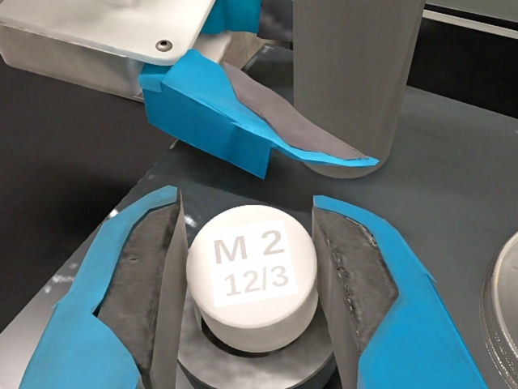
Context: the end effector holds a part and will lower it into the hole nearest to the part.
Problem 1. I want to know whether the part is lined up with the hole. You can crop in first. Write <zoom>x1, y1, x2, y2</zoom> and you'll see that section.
<zoom>140, 119, 410, 389</zoom>
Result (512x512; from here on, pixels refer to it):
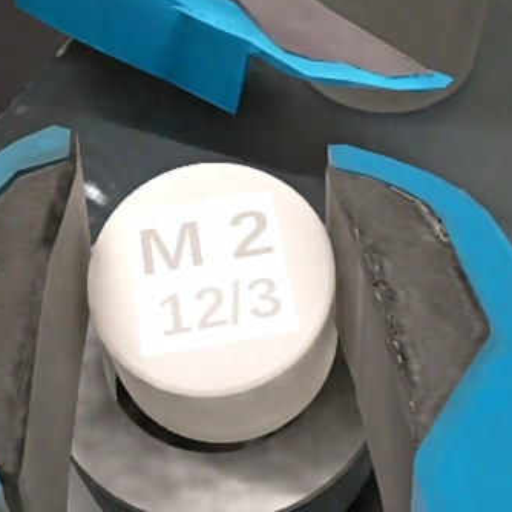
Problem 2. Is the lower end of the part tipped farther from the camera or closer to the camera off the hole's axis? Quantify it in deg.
6.6 degrees farther
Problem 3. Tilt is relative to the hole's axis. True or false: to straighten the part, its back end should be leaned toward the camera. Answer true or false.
false
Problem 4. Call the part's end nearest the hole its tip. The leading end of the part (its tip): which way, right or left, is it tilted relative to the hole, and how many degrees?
Right, 2.1°
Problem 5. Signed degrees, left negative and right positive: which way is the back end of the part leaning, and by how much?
-2.1°
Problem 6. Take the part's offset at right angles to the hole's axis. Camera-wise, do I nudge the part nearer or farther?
farther
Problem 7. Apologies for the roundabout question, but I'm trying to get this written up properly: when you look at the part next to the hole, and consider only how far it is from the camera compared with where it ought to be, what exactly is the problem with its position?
It's too close to the camera
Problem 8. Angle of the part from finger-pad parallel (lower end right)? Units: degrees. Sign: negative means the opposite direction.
1.1
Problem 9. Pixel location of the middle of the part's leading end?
(223, 325)
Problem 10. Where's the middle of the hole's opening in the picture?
(214, 339)
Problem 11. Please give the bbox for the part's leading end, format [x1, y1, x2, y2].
[112, 223, 336, 442]
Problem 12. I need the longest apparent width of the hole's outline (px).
226
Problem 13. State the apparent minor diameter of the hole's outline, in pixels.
209
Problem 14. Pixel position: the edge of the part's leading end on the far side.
(207, 224)
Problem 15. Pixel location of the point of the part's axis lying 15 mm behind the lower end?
(216, 296)
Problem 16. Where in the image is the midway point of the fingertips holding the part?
(210, 190)
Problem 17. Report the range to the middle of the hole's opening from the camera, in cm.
17.9 cm
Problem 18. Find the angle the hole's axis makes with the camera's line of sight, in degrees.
25.0
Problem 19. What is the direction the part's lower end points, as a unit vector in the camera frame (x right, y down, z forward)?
[0.08, 0.50, 0.86]
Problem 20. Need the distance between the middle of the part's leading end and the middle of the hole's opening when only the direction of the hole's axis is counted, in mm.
10.1
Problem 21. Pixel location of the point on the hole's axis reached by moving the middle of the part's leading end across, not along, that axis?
(210, 315)
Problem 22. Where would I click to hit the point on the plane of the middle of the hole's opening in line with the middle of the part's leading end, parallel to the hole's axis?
(227, 348)
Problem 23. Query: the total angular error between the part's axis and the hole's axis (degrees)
6.9
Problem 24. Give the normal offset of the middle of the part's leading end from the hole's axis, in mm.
3.2
